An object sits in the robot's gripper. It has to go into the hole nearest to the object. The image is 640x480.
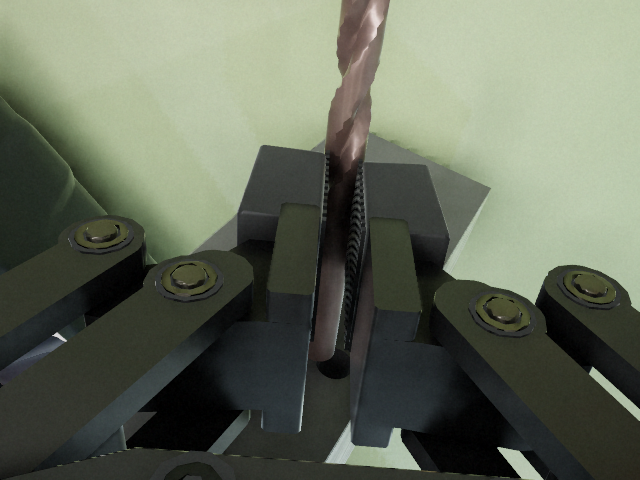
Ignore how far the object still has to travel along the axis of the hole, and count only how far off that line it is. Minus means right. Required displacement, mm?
-3 mm
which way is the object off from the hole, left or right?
left
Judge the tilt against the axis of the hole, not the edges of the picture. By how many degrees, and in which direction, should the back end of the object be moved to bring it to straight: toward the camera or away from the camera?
7°, toward the camera
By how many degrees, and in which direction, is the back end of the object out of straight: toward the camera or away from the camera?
7°, away from the camera
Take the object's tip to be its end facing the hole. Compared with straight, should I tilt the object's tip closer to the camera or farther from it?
Farther from the camera.
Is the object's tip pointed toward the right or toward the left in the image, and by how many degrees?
Toward the right, 6°
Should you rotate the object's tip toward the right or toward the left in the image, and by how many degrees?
Toward the left, 6°
